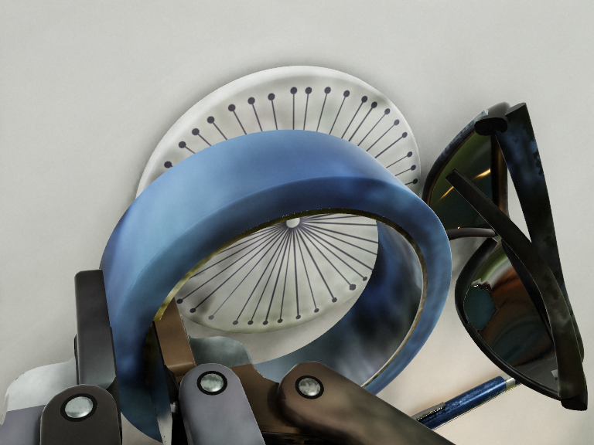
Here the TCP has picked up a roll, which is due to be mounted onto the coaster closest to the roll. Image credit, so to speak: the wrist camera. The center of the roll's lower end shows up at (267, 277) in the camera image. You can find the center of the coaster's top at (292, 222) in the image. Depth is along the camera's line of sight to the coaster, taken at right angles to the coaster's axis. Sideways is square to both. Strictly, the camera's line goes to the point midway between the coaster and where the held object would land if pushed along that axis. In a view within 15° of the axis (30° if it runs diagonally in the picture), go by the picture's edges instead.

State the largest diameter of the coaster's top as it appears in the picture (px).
306
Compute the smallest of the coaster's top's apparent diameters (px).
240
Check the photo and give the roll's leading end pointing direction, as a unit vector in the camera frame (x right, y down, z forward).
[-0.37, -0.54, 0.76]
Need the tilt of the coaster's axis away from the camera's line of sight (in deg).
39
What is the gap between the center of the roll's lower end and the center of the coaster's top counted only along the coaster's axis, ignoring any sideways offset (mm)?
23.2
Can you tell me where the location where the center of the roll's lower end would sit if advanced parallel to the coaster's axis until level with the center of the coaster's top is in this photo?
(245, 235)
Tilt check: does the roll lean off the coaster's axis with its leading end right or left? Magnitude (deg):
0 degrees
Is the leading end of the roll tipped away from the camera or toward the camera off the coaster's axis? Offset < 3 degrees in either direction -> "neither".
neither
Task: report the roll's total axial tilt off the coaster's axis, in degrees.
1
